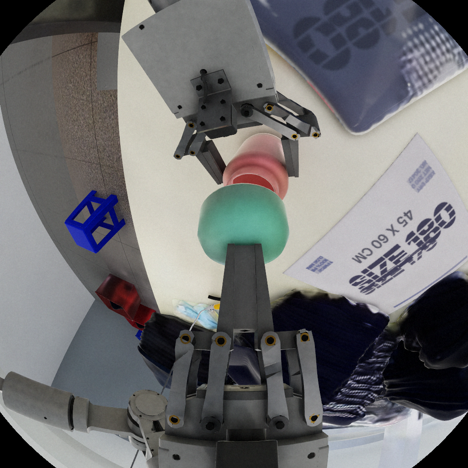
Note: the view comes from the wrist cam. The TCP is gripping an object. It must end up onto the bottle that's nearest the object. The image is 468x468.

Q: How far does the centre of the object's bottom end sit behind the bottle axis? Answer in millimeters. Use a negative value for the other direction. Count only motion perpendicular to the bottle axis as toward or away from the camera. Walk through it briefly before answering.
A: Leading end at (243, 215), bottle at (251, 194)
Gap along the axis ≈ 47.1 mm
Pushed straight on, it lands at (252, 187)
Its miss has a component of 7.0 px toward the viewer
Scale that way ≈ 0.79 px/mm
Offset = 7.0 / 0.79 = 8.9 mm
Answer: -8.9
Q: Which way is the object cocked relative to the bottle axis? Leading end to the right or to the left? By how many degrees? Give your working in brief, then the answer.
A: Leading end at (243, 215)
30 mm back along its center line: (243, 243)
If it were straight, that would be at (234, 239)
The difference has a component of 9.7 px to the right
At about 1.31 px/mm, that's 9.7 / 1.31 = 7.4 mm
Its tail end leans asin(7.4 / 30) = 14° that way, so its leading end points to the left
Answer: 14° left
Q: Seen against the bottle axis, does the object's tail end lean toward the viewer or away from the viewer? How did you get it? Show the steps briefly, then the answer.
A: Leading end at (243, 215)
30 mm back along its center line: (243, 243)
If it were straight, that would be at (234, 239)
The difference has a component of 1.9 px away from the viewer
At about 0.89 px/mm, that's 1.9 / 0.89 = 2.1 mm
Its tail end leans asin(2.1 / 30) = 4° that way, so its leading end points toward the viewer
Answer: Away
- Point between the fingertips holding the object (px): (244, 254)
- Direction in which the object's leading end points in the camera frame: [0.02, -0.78, 0.63]
